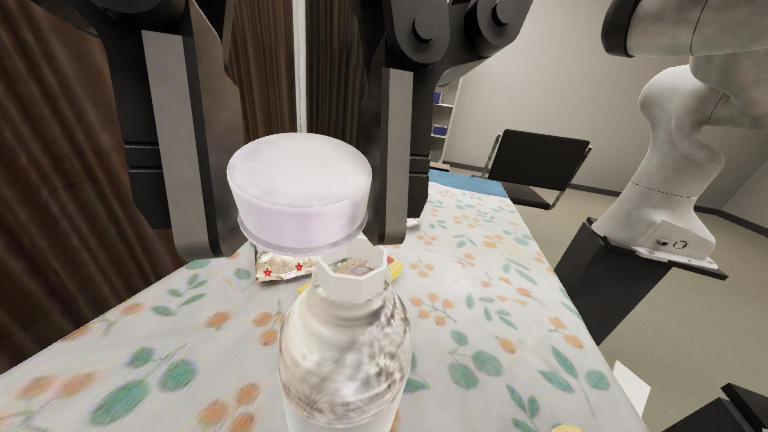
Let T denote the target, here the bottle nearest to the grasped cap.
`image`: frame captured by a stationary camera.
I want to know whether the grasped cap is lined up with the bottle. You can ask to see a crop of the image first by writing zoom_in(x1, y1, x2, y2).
zoom_in(180, 120, 490, 430)
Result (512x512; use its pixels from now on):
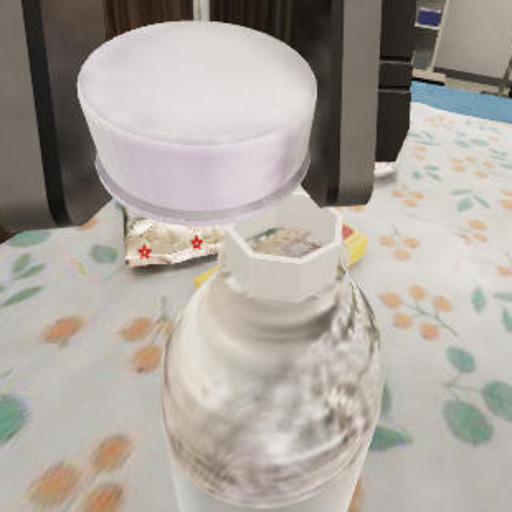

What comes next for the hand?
Swing the grasped cap's back end 16° to the far side, pivoting on its bottom. Move the grasped cap 13.7 mm right and 9.7 mm to the far side. Then push it straight on.

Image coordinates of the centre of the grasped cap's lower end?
(211, 145)

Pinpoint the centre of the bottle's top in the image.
(287, 221)

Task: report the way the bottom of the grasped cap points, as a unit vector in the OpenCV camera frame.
[-0.18, 0.71, 0.68]

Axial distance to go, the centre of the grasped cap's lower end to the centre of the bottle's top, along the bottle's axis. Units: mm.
23.2 mm

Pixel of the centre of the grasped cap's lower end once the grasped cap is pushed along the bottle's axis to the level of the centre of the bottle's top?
(217, 255)
